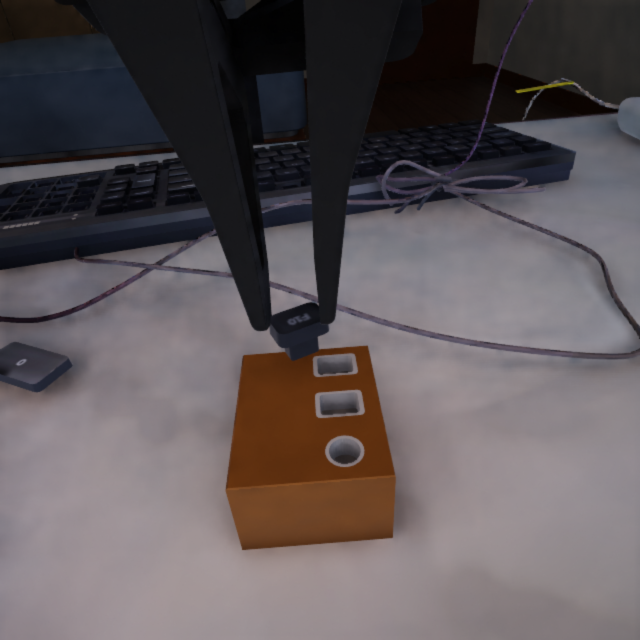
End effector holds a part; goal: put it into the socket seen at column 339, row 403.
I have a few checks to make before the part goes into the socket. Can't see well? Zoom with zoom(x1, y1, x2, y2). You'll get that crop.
zoom(240, 300, 390, 450)
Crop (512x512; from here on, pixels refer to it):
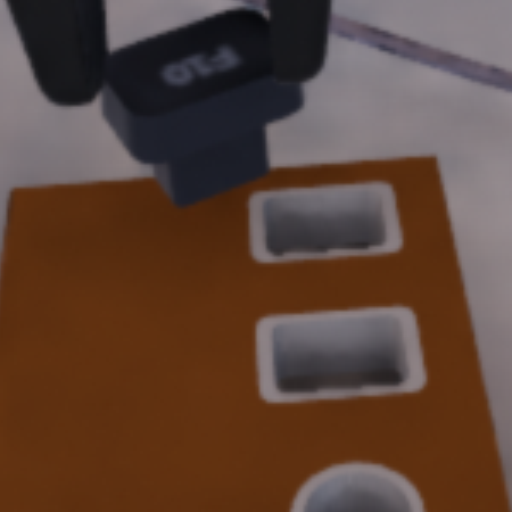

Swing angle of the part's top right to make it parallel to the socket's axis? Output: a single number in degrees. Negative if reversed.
1

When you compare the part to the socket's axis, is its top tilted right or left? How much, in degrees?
Left, 1°

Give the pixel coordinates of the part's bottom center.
(211, 172)

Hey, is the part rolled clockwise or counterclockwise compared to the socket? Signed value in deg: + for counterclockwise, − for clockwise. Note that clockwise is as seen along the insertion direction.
24

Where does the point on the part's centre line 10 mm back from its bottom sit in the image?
(198, 75)

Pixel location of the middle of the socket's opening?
(339, 353)

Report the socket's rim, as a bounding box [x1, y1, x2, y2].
[270, 313, 410, 394]

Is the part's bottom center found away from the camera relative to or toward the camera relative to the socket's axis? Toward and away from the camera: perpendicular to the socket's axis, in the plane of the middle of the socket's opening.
Away

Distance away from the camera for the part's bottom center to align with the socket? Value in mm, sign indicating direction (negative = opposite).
-1.5

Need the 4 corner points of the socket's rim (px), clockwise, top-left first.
(270, 324), (399, 313), (410, 383), (275, 394)

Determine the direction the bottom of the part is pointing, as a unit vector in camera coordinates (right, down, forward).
[0.08, 0.80, 0.60]

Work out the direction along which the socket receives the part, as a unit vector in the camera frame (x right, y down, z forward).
[0.06, 0.82, 0.58]

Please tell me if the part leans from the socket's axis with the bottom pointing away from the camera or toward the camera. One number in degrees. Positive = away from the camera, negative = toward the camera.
2

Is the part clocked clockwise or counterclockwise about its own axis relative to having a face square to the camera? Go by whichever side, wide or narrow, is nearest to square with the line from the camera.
Counterclockwise

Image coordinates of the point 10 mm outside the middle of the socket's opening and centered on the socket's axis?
(334, 269)

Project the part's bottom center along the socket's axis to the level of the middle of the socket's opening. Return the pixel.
(230, 349)
